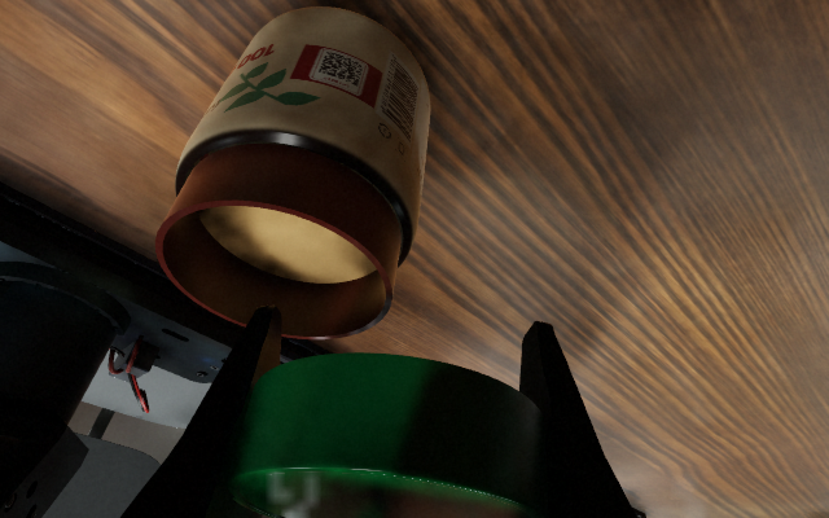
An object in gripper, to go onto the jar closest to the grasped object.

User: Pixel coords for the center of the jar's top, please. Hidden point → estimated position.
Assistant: (276, 283)
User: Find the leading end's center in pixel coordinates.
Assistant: (397, 420)
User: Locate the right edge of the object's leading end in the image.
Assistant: (531, 445)
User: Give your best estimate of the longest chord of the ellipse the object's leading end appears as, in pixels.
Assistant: 293
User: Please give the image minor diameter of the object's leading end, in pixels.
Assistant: 108
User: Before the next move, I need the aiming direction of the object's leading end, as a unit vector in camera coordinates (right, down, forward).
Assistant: [0.10, -0.78, 0.62]
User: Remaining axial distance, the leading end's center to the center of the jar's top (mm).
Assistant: 27 mm
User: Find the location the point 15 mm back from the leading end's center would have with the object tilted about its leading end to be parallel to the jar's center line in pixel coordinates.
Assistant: (388, 488)
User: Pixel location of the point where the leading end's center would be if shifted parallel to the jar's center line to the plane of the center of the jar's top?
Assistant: (410, 321)
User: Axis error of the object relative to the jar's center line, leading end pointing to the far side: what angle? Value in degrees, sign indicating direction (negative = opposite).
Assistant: 0.6
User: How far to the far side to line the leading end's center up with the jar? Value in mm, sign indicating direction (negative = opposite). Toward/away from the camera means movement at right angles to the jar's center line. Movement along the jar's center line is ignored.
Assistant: -5
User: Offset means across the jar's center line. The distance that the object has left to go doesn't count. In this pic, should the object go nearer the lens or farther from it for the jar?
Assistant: Nearer
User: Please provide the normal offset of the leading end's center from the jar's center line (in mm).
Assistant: 36
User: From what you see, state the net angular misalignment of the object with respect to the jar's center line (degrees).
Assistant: 0.7
